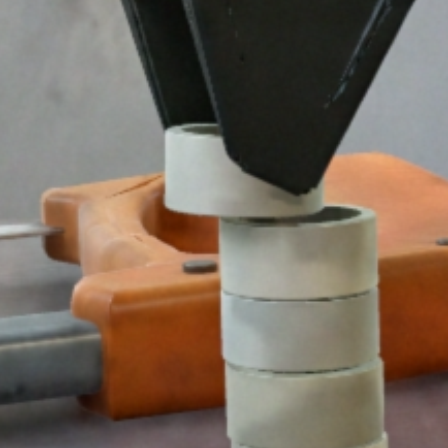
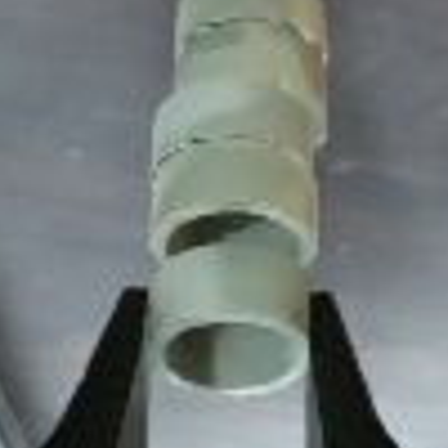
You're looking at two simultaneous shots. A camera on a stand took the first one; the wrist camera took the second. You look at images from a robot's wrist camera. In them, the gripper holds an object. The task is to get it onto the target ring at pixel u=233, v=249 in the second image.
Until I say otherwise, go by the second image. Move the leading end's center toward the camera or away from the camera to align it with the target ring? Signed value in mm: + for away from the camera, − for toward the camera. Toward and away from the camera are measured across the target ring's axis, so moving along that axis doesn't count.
-7.6
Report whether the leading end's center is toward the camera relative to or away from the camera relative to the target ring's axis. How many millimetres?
away, 7.6 mm
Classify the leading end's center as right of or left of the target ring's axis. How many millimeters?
left, 0.1 mm
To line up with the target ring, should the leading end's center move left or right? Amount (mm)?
right, 0.1 mm
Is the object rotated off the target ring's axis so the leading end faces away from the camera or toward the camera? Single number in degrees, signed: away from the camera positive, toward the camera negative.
3
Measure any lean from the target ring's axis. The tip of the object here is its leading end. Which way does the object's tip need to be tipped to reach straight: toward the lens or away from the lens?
Toward the lens, by 3°.
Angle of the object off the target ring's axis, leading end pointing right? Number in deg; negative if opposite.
0
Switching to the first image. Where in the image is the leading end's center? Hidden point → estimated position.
(243, 207)
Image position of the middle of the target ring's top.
(297, 214)
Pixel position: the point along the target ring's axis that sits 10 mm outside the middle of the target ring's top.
(296, 140)
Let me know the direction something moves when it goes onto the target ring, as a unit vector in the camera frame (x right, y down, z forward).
[0.03, 0.99, 0.15]
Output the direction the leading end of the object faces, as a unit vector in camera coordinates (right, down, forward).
[-0.02, 0.99, 0.13]
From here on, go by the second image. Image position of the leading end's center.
(232, 288)
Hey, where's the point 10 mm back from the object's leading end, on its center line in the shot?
(230, 354)
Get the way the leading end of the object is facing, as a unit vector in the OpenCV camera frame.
[-0.03, -0.81, 0.58]
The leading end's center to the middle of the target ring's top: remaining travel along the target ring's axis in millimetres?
1.3 mm
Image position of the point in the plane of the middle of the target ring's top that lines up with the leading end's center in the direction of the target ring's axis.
(232, 279)
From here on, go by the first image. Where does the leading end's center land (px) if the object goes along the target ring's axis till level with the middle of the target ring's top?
(244, 217)
